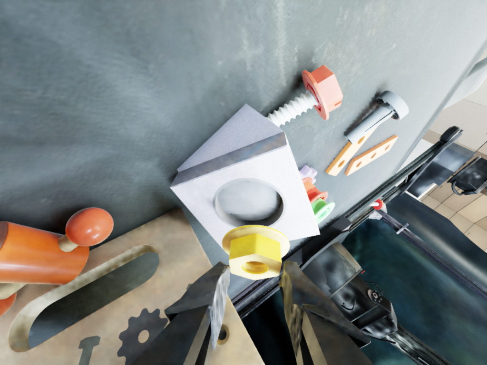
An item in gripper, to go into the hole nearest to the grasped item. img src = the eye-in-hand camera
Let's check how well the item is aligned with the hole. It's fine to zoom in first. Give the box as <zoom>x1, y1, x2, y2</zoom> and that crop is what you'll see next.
<zoom>160, 150, 330, 320</zoom>
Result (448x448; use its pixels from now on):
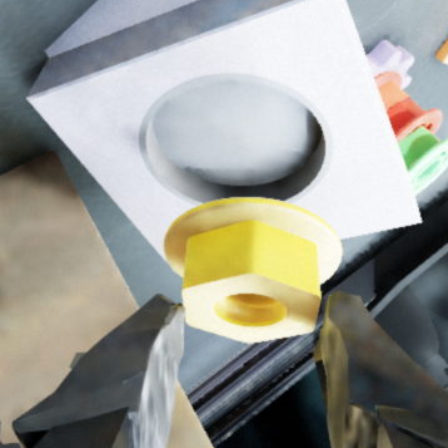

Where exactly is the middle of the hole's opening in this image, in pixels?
(234, 151)

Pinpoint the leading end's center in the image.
(251, 247)

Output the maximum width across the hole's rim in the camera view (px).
180 px

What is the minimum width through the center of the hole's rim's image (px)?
128 px

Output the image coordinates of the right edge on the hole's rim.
(324, 156)

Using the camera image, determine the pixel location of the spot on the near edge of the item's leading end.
(256, 194)

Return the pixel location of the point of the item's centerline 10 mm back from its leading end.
(250, 297)

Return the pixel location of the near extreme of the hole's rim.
(237, 79)

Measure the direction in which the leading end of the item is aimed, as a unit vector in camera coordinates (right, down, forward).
[0.07, -0.67, 0.74]

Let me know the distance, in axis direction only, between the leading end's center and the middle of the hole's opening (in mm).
22.1 mm

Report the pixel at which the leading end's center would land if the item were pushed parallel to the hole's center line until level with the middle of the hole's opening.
(254, 165)

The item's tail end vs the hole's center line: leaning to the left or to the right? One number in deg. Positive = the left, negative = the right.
-1

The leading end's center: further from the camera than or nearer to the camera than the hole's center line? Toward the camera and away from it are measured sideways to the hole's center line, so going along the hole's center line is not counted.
Further

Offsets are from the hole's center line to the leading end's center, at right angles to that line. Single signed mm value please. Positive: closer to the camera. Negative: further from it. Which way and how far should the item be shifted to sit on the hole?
4.1

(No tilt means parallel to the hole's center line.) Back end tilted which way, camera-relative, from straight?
Away from the camera.

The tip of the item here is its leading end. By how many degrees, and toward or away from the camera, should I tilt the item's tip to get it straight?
4 degrees, away from the camera.

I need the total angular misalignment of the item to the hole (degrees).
4 deg
